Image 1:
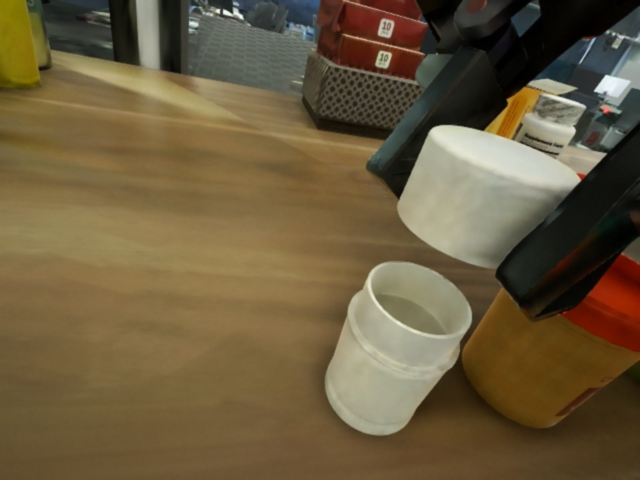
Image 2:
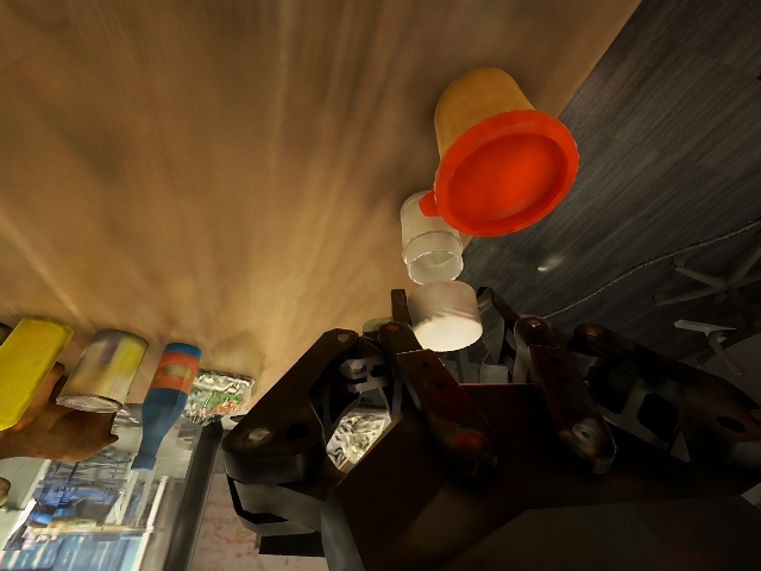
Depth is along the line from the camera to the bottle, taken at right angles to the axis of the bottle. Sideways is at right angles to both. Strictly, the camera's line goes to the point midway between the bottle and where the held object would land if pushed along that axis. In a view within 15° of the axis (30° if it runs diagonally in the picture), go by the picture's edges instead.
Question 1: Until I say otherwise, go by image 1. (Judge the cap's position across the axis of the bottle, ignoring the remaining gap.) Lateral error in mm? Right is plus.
1.4 mm
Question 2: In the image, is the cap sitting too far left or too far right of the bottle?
Right
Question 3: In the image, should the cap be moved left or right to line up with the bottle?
Left
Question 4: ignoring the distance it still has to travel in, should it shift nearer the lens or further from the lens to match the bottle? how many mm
nearer the lens, 3.0 mm
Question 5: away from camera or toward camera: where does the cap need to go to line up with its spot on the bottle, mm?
toward camera, 3.0 mm
